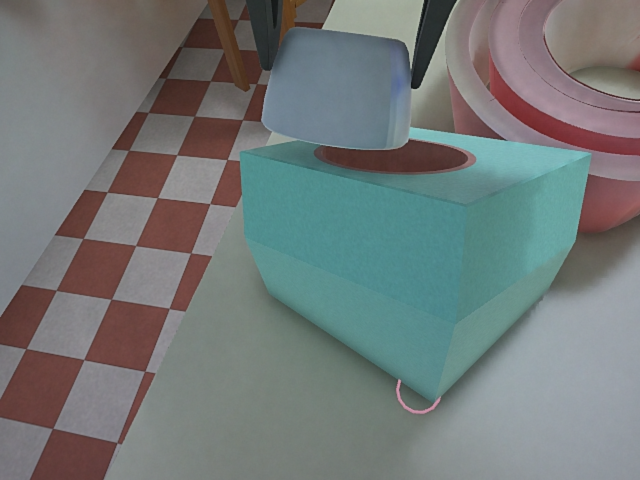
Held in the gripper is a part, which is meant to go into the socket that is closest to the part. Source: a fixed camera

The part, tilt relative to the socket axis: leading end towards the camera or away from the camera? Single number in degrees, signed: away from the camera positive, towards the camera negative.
-1
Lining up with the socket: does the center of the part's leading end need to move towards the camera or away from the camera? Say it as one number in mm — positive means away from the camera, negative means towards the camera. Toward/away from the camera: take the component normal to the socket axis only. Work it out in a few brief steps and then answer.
Leading end at (335, 132), socket at (393, 152)
Gap along the axis ≈ 10.3 mm
Pushed straight in, it lands at (334, 156)
Its miss has a component of 4.8 px towards the camera
Scale that way ≈ 0.5 px/mm
Offset = 4.8 / 0.5 = 9.6 mm
Answer: 9.6
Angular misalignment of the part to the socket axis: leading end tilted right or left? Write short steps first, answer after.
Leading end at (335, 132)
30 mm back along its center line: (344, 57)
If it were straight, that would be at (335, 56)
The difference has a component of 9.1 px right
At about 2.49 px/mm, that's 9.1 / 2.49 = 3.7 mm
Its tail end leans asin(3.7 / 30) = 7° that way, so its leading end points left
Answer: Left
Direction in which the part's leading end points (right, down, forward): [-0.12, 0.93, 0.36]
